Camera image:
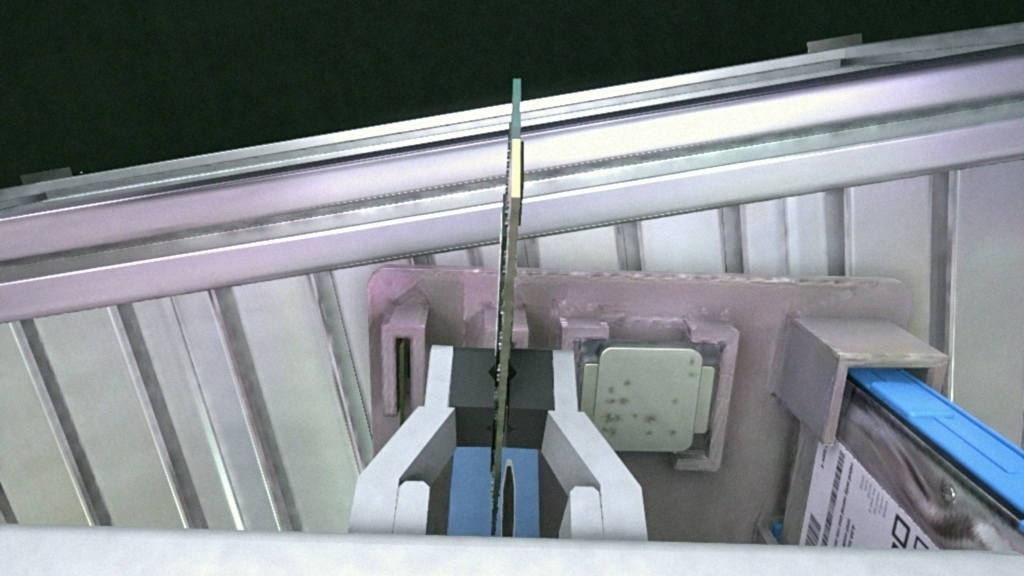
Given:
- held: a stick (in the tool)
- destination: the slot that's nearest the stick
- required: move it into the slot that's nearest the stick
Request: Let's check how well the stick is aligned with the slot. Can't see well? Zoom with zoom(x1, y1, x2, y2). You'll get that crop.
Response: zoom(240, 196, 620, 576)
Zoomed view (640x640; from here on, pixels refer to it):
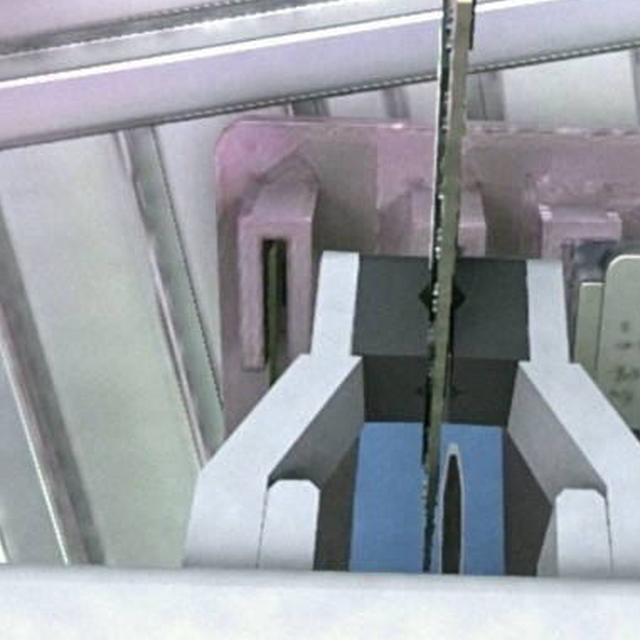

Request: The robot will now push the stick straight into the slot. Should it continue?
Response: Not yet. Move the stick 4.9 mm to the right and 4.6 mm further from the camera. Then guide it straight in.

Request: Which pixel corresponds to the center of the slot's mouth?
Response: [451, 525]

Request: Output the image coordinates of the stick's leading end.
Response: [428, 488]

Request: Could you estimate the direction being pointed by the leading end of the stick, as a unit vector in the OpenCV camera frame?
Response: [-0.05, 0.64, 0.76]

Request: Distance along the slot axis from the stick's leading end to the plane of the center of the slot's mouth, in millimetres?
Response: 27.0 mm

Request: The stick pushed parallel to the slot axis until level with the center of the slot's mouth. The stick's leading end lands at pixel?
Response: [426, 546]

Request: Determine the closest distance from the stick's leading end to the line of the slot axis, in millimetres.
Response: 6.7
